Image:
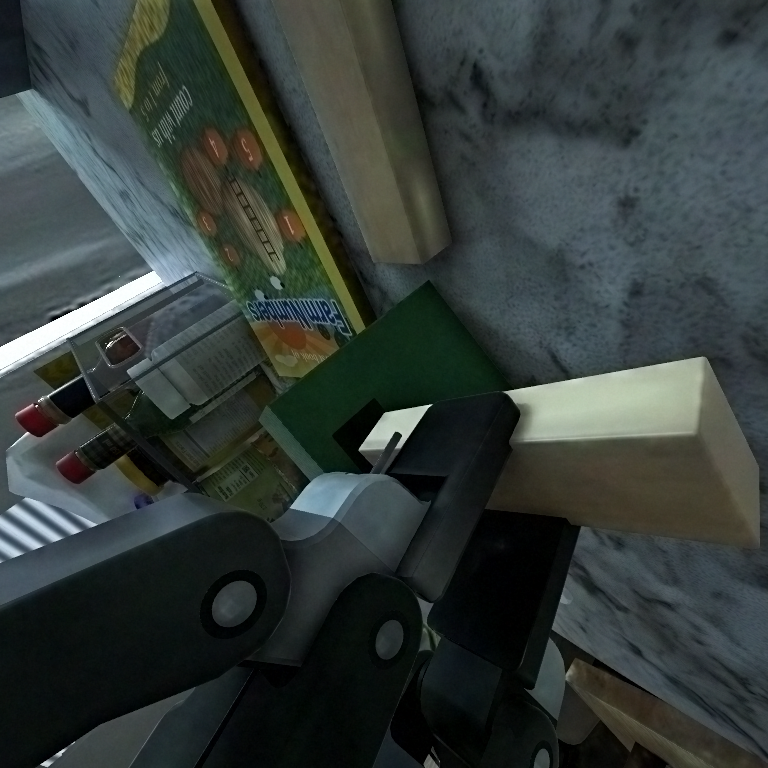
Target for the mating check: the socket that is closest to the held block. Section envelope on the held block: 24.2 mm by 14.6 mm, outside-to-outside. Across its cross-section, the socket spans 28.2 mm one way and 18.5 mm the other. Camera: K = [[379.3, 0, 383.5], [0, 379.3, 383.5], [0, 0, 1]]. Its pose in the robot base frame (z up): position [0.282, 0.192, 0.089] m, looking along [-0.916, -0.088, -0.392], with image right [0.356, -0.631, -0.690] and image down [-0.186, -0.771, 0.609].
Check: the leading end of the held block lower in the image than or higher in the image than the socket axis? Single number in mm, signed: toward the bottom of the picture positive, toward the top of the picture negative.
3

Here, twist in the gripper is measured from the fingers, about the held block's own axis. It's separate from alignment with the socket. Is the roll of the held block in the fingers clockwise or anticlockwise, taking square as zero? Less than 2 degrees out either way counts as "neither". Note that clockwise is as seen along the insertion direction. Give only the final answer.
neither

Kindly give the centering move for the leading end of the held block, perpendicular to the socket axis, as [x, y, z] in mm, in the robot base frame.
[0.0, 2.9, -0.6]

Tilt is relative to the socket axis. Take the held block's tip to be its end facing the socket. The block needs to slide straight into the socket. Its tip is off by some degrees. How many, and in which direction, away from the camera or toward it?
15 degrees, toward the camera.

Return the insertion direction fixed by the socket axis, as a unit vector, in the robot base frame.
[-1.00, 0.00, 0.00]

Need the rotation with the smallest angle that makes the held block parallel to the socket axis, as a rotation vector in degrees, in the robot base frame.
[0, -12, 10]

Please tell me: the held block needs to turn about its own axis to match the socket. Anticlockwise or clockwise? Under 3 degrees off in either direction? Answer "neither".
clockwise

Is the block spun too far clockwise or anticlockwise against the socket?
anticlockwise

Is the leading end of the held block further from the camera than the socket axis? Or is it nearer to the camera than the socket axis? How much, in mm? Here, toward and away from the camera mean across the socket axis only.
1 mm further

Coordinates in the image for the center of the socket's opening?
[381, 450]

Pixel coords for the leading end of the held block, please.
[397, 458]

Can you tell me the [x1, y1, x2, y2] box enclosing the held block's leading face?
[357, 411, 432, 504]

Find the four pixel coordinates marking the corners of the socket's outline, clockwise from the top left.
[331, 435], [374, 397], [428, 463], [389, 504]

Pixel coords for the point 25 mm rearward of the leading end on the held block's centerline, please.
[461, 457]

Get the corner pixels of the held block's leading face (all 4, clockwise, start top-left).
[384, 411], [432, 465], [410, 504], [357, 450]

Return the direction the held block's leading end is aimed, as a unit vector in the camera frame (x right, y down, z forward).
[-0.59, 0.16, 0.79]

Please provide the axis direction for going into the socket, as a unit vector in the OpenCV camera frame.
[-0.36, 0.19, 0.92]

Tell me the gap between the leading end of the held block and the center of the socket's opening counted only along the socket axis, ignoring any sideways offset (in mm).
9

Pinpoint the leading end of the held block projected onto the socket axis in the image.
[392, 449]

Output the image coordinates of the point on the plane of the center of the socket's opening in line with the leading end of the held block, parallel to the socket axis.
[386, 458]

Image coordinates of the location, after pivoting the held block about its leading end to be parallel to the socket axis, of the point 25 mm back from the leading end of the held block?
[438, 457]

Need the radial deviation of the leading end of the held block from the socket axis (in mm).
3
